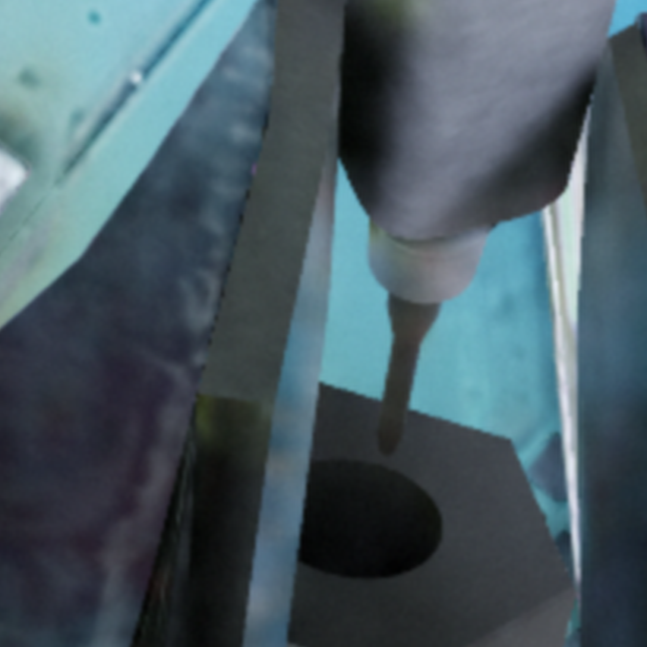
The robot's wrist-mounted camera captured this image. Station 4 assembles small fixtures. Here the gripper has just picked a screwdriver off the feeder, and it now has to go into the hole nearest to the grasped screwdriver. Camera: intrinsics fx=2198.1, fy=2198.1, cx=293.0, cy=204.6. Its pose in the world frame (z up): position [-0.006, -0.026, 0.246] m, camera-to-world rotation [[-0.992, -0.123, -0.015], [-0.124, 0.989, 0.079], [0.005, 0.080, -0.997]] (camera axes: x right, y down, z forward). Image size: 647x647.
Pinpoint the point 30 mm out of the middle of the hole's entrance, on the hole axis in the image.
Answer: [406, 193]
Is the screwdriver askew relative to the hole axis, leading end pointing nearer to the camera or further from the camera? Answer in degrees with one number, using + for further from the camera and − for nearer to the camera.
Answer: 21
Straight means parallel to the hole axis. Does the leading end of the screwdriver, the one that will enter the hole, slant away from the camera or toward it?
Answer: away
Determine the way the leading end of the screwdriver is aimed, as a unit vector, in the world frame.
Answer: [-0.03, 0.66, -0.75]
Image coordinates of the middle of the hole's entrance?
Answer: [353, 517]
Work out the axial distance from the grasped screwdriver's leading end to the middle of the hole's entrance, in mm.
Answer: 7
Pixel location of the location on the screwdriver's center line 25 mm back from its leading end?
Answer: [421, 264]
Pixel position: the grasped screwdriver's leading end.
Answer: [386, 452]
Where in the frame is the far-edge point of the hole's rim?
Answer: [363, 461]
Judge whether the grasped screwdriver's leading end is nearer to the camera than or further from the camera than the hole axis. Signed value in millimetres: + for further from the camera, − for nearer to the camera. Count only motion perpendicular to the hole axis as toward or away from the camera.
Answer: -1
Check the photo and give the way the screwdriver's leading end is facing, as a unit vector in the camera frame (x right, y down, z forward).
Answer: [-0.06, 0.60, 0.80]
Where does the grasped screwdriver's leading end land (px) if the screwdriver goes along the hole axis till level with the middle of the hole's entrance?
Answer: [373, 525]
